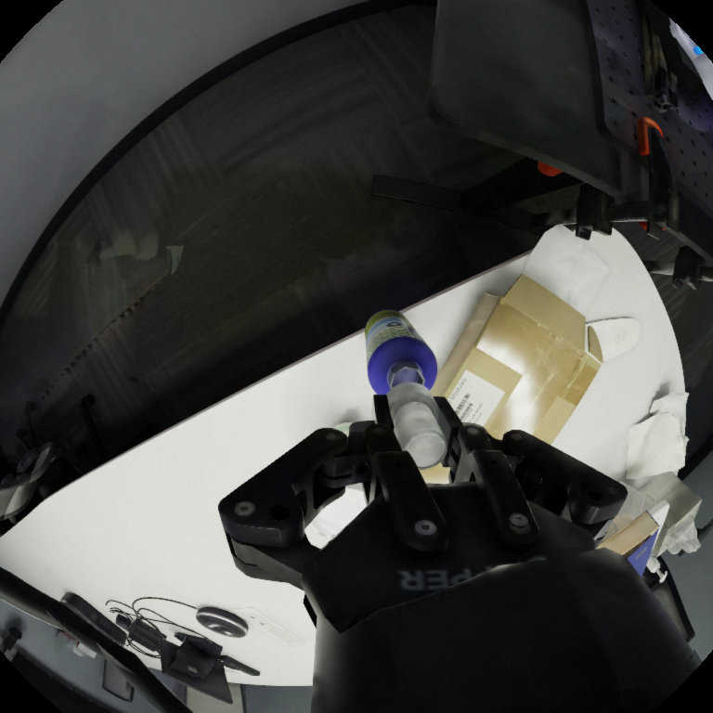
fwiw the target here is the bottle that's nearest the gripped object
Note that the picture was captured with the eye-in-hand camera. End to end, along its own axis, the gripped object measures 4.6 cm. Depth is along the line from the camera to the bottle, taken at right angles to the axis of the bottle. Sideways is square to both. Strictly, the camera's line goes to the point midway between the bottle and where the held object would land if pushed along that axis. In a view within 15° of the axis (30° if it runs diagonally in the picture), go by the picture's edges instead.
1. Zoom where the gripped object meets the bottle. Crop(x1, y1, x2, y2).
crop(340, 330, 480, 470)
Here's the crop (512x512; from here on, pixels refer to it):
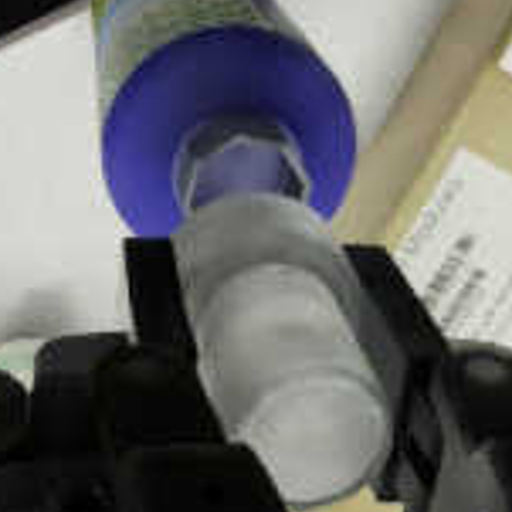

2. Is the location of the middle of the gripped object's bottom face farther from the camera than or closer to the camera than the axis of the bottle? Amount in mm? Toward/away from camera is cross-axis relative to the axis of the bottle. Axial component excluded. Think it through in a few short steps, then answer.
Leading end at (249, 283), bottle at (247, 197)
Gap along the axis ≈ 35.3 mm
Pushed straight on, it lands at (220, 194)
Its miss has a component of 12.3 px closer to the camera
Scale that way ≈ 5.21 px/mm
Offset = 12.3 / 5.21 = 2.4 mm
=> Closer, 2.4 mm

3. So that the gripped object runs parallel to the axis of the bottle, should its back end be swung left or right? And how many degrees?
Left, 2°

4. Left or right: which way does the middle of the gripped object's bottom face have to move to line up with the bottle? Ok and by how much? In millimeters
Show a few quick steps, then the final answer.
Leading end at (249, 283), bottle at (247, 197)
Gap along the axis ≈ 35.3 mm
Pushed straight on, it lands at (220, 194)
Its miss has a component of 24.9 px left
Scale that way ≈ 5.69 px/mm
Offset = 24.9 / 5.69 = 4.4 mm
=> Right, 4.4 mm

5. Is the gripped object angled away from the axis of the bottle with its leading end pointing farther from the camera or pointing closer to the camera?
Farther

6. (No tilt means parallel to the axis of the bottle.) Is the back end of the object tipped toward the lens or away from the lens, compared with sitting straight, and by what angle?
Toward the lens, 2°

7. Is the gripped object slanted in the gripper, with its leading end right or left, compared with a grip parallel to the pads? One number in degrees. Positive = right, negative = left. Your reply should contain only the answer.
0
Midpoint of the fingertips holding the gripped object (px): (247, 297)
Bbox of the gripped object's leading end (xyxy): [152, 191, 344, 369]
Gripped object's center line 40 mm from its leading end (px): (305, 419)
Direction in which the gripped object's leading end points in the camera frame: [-0.01, -0.25, 0.97]
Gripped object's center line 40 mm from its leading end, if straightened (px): (297, 432)
